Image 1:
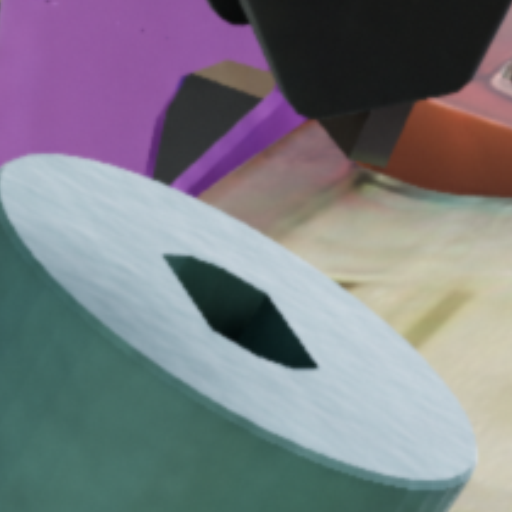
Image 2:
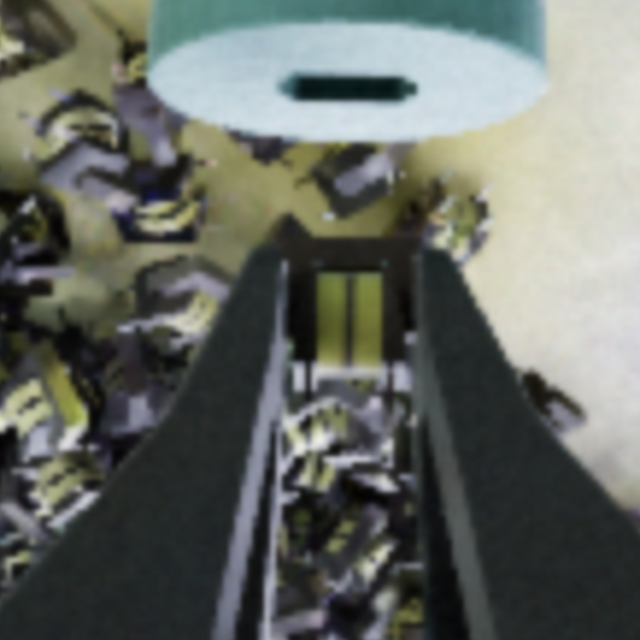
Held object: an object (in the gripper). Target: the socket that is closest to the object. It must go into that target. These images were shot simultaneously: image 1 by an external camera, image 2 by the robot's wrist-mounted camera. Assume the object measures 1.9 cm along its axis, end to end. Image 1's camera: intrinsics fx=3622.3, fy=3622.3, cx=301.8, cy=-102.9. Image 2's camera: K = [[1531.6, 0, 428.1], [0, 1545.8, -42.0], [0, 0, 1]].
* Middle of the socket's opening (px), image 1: (240,311)
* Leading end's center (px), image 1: (330,118)
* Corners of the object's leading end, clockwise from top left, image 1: (277,70), (312,79), (385,167), (348,159)
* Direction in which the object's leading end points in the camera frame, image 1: [-0.39, 0.88, 0.26]
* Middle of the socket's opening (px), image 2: (347,89)
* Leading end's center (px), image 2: (350,242)
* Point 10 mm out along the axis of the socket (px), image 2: (345,176)
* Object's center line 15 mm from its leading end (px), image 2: (348,383)
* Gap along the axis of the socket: 18 mm
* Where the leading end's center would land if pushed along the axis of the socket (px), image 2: (354,84)
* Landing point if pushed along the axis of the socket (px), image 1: (218,299)
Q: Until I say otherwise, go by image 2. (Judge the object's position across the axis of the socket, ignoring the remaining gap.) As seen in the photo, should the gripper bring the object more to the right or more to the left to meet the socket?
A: It should bring it more to the left.
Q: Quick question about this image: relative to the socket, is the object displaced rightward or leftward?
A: It's displaced rightward.
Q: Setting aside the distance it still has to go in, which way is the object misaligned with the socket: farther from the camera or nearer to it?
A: Nearer
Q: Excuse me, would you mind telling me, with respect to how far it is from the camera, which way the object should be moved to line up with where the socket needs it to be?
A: Farther from the camera
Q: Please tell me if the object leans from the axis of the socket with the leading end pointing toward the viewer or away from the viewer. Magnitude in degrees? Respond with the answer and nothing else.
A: Away, 8°
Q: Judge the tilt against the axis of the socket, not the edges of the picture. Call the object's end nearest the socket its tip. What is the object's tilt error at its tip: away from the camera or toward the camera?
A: The tip is off by 8° away from the camera.
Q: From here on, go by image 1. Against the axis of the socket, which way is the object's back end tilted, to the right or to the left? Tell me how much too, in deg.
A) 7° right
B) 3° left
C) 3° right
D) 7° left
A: D
